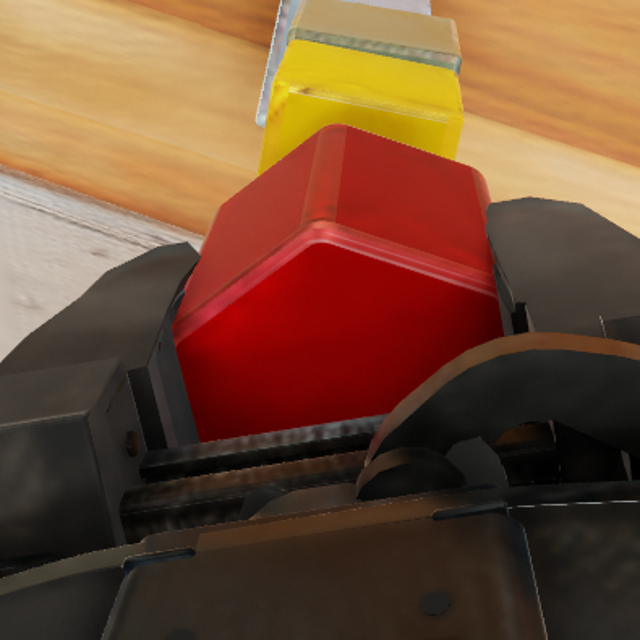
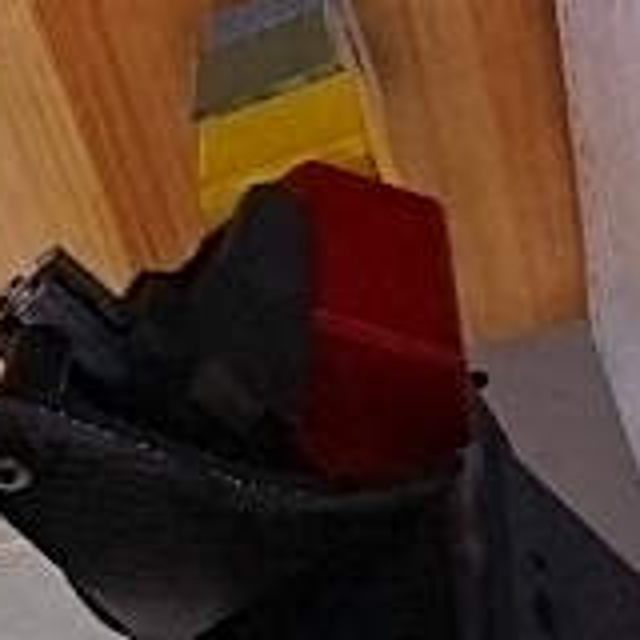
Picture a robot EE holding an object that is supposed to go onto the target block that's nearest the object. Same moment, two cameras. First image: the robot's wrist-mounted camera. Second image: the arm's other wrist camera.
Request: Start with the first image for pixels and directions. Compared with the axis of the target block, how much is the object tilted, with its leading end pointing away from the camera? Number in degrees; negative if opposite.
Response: 2.7
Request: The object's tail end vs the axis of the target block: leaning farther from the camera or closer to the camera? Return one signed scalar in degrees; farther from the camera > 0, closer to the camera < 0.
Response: -2.7
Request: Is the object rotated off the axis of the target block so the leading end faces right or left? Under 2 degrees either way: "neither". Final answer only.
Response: neither
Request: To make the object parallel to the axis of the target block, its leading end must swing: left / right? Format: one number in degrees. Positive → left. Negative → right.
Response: -0.7
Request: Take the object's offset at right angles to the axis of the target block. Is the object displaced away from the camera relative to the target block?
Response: Yes
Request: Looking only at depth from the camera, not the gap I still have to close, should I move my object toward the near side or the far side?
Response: Toward the near side.
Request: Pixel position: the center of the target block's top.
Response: x=350, y=192
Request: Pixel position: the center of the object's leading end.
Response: x=360, y=266
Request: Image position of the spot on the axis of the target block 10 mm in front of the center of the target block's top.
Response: x=346, y=217
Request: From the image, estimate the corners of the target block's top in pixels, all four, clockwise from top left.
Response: x=273, y=80, x=464, y=118, x=421, y=297, x=242, y=262
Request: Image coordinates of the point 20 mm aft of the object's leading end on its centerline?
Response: x=357, y=327
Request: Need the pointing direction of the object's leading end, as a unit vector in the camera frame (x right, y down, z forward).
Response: [0.03, -0.32, 0.95]
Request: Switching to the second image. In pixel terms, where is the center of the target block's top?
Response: x=311, y=240
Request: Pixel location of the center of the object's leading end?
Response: x=331, y=275
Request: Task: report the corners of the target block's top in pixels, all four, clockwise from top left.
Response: x=195, y=201, x=367, y=139, x=423, y=279, x=260, y=333
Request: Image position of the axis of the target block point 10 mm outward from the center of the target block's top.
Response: x=314, y=273
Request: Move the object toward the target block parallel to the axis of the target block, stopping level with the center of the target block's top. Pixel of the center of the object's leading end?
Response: x=326, y=219
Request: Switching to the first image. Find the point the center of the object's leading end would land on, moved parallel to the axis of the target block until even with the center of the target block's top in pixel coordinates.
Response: x=365, y=218
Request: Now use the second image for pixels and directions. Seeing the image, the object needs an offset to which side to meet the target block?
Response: The left
